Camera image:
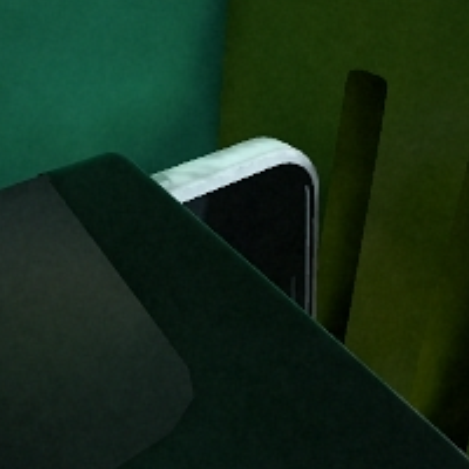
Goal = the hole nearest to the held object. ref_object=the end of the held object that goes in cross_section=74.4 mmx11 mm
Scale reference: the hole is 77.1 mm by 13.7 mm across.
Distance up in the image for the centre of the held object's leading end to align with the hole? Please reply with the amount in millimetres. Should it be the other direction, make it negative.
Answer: 5.6
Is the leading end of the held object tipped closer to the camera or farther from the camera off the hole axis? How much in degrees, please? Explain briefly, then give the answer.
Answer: Leading end at (305, 268)
10 mm back along its center line: (272, 286)
If it were straight, that would be at (268, 277)
The difference has a component of 0.5 px closer to the camera
At about 1.99 px/mm, that's 0.5 / 1.99 = 0.3 mm
Its rear end leans asin(0.3 / 10) = 2° that way, so its leading end points farther from the camera
So: 2° farther
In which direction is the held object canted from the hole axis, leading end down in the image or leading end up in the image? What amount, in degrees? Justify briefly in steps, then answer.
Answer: Leading end at (305, 268)
10 mm back along its center line: (272, 286)
If it were straight, that would be at (268, 277)
The difference has a component of 9.3 px down in the image
At about 4.59 px/mm, that's 9.3 / 4.59 = 2.0 mm
Its rear end leans asin(2.0 / 10) = 12° that way, so its leading end points up in the image
So: 12° up
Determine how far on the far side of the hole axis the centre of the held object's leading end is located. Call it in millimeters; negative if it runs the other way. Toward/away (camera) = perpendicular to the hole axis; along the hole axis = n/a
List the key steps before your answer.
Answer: Leading end at (305, 268), hole at (341, 234)
Gap along the axis ≈ 5.7 mm
Pushed straight in, it lands at (325, 264)
Its miss has a component of 23.0 px farther from the camera
Scale that way ≈ 2.39 px/mm
Offset = 23.0 / 2.39 = 9.6 mm
So: 9.6
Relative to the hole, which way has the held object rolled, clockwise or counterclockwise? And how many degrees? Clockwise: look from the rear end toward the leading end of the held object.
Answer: 1° clockwise
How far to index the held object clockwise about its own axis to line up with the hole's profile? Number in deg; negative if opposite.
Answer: -1
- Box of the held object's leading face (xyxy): [291, 155, 322, 365]
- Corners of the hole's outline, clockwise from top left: (346, 63), (389, 80), (336, 388), (305, 349)
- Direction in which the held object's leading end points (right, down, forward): [0.83, -0.27, 0.48]
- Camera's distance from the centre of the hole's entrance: 13.1 cm
